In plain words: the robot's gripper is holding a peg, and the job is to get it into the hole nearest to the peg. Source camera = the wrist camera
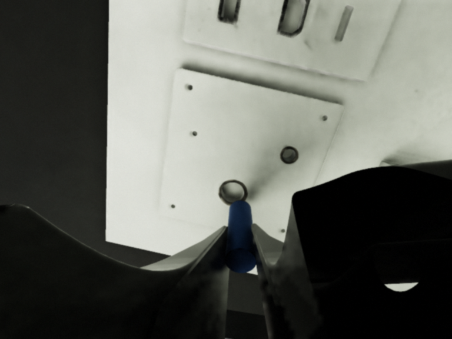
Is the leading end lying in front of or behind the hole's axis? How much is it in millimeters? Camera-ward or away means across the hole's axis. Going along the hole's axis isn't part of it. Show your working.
Leading end at [240, 209], hole at [232, 192]
Gap along the axis ≈ 11.5 mm
Pushed straight in, it lands at [240, 201]
Its miss has a component of 8.6 px away from the viewer
Scale that way ≈ 1.18 px/mm
Offset = 8.6 / 1.18 = 7.3 mm
=> behind, 7.3 mm
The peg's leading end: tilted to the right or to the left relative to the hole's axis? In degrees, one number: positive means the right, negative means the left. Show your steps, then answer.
Leading end at [240, 209]
30 mm back along its center line: [240, 236]
If it were straight, that would be at [239, 236]
The difference has a component of 0.6 px to the right
At about 1.73 px/mm, that's 0.6 / 1.73 = 0.3 mm
Its back end leans asin(0.3 / 30) = 1° that way, so its leading end points to the left
=> -1
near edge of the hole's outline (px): [233, 182]
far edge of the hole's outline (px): [232, 202]
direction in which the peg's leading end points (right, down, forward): [0.06, -0.34, 0.94]
